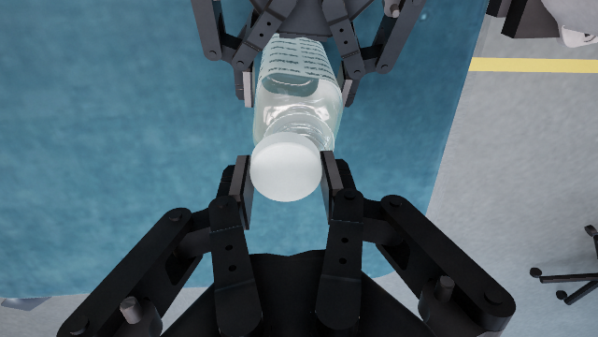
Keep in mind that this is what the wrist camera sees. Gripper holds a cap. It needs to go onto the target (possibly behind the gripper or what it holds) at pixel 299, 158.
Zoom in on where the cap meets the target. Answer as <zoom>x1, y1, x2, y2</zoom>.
<zoom>190, 100, 340, 250</zoom>
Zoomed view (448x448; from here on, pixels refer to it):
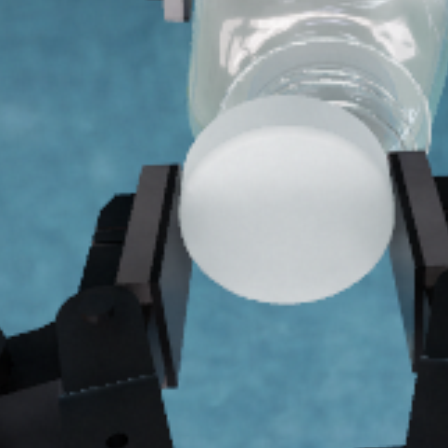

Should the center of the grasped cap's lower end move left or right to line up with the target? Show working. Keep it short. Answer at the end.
Leading end at (286, 187), target at (327, 174)
Gap along the axis ≈ 5.0 mm
Pushed straight on, it lands at (286, 172)
Its miss has a component of 41.0 px left
Scale that way ≈ 5.2 px/mm
Offset = 41.0 / 5.2 = 7.9 mm
=> Right

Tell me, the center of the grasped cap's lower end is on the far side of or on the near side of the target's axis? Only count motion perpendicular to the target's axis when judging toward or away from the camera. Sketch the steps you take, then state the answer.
Leading end at (286, 187), target at (327, 174)
Gap along the axis ≈ 5.0 mm
Pushed straight on, it lands at (286, 172)
Its miss has a component of 4.5 px to the near side
Scale that way ≈ 4.36 px/mm
Offset = 4.5 / 4.36 = 1.0 mm
=> Near side

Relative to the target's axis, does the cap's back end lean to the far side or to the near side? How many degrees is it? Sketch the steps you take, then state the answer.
If it were straight, the cap would be seen about 34° from end-on
It's seen about 34° from end-on
Its back end leans 34 - 34 = 0°
=> 0°
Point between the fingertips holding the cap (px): (288, 216)
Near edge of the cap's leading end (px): (279, 94)
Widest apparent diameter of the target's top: 168 px
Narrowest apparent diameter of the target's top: 139 px
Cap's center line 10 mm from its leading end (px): (287, 218)
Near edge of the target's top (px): (324, 100)
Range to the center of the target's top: 18.2 cm
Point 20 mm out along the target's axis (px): (333, 237)
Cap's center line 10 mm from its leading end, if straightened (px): (287, 218)
